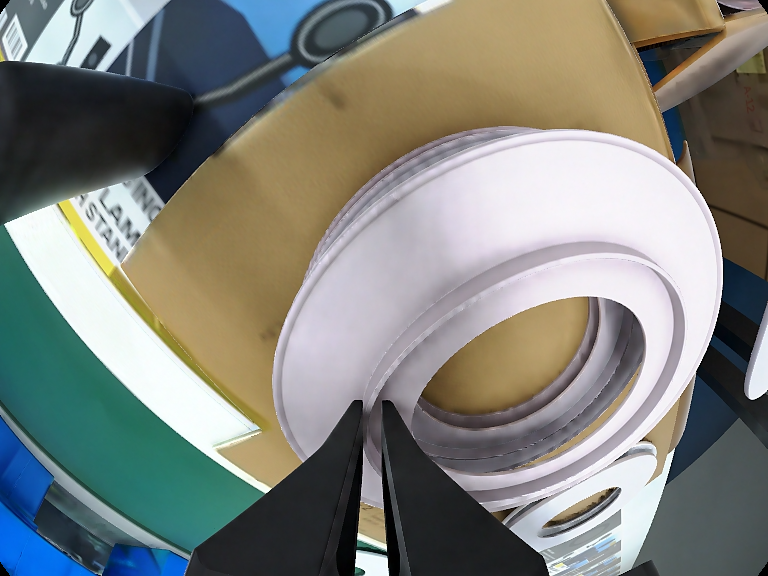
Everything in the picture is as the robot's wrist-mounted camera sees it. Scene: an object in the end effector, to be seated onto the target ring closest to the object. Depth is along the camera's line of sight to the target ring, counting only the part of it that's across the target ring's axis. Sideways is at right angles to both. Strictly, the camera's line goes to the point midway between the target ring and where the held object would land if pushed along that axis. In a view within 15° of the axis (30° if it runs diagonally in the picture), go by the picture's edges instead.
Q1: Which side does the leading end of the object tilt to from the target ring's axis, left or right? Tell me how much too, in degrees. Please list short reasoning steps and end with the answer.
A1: Leading end at (538, 405)
10 mm back along its center line: (547, 424)
If it were straight, that would be at (549, 423)
The difference has a component of 2.1 px left
At about 2.67 px/mm, that's 2.1 / 2.67 = 0.8 mm
Its back end leans asin(0.8 / 10) = 5° that way, so its leading end points right
Answer: Right, 5°

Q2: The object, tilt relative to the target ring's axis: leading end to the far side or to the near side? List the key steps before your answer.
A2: If it were straight, the object would be seen about 55° from end-on
It's seen about 56° from end-on
Its back end leans 56 - 55 = 1° to the far side, so its leading end points to the near side
Answer: Near side

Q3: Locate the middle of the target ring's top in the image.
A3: (520, 367)

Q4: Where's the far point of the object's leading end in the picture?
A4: (580, 475)

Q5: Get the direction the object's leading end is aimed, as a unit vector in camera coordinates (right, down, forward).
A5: [-0.02, -0.48, 0.88]

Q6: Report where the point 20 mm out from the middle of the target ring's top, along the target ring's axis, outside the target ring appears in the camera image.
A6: (539, 397)

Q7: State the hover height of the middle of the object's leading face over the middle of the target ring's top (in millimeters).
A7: 24.1 mm

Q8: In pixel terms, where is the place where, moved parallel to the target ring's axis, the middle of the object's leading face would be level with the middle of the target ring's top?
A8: (516, 368)
